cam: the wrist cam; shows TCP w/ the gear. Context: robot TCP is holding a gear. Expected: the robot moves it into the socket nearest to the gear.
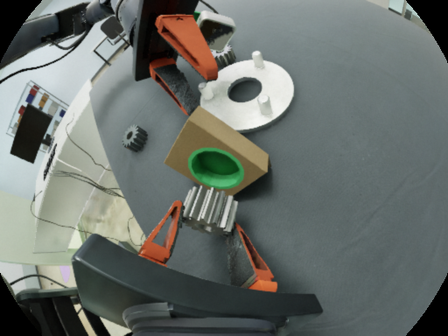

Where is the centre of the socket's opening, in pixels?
(215, 170)
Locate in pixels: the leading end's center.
(213, 199)
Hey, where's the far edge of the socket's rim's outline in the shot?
(210, 184)
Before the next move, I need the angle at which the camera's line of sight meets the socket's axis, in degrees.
48.8°
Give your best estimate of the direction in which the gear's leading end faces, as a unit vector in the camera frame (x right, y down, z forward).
[0.25, -0.78, 0.58]
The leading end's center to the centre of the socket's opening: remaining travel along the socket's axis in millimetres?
23.2 mm
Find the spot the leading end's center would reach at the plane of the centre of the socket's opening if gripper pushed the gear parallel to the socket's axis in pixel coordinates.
(220, 178)
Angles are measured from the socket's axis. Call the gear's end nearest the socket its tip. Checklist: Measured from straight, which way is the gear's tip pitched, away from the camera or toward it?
The tip is pitched 7.8° toward the camera.
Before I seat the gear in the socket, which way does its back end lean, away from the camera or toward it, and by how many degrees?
Away from the camera, by 7.8 degrees.
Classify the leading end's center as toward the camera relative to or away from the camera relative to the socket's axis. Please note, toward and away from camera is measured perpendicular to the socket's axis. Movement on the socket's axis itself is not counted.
away
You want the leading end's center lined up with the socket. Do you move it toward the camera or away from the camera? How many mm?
toward, 8.5 mm
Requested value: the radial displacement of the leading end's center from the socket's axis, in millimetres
10.9 mm
